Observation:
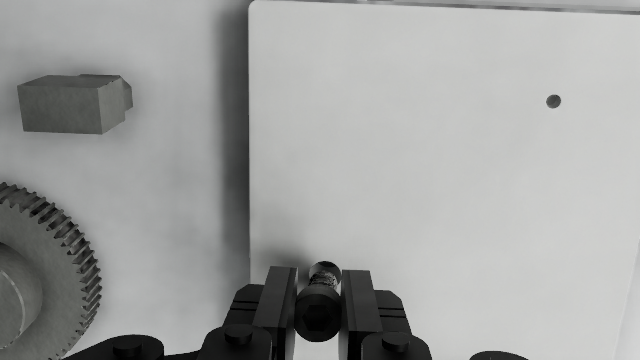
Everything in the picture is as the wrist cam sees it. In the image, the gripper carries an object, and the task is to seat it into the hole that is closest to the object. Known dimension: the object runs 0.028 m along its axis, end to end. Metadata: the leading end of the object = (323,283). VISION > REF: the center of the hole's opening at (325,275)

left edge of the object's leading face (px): (309,281)
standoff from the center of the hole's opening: 1 mm
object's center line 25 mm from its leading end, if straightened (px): (314,333)
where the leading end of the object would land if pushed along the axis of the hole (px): (323,281)
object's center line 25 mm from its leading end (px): (317,314)
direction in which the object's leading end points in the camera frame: [0.06, -0.13, 0.99]
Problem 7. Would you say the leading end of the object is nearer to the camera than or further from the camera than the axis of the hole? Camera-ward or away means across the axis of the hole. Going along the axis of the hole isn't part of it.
further
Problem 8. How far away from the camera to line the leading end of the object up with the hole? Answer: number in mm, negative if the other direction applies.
-2
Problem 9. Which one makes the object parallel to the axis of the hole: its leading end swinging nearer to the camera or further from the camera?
nearer
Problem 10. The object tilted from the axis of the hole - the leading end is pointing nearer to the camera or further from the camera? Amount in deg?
further, 12°
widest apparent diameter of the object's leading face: 28 px
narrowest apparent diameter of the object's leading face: 27 px
